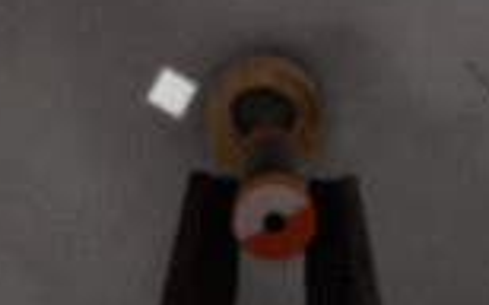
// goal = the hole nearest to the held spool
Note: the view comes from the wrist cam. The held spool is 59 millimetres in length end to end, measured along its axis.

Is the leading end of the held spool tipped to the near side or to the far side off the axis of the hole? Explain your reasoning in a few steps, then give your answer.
If it were straight, the held spool would be seen about 20° from end-on
It's seen about 14° from end-on
Its rear end leans 20 - 14 = 6° to the near side, so its leading end points to the far side
Answer: far side
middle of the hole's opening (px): (262, 123)
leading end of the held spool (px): (269, 153)
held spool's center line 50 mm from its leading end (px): (273, 208)
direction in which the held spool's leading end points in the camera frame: [0.01, -0.07, 1.00]
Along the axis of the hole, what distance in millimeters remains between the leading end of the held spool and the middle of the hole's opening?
Can't tell exactly at this size: about 21 to 41 mm. A closer look would help.
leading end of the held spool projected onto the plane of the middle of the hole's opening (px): (269, 128)
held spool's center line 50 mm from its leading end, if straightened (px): (267, 229)
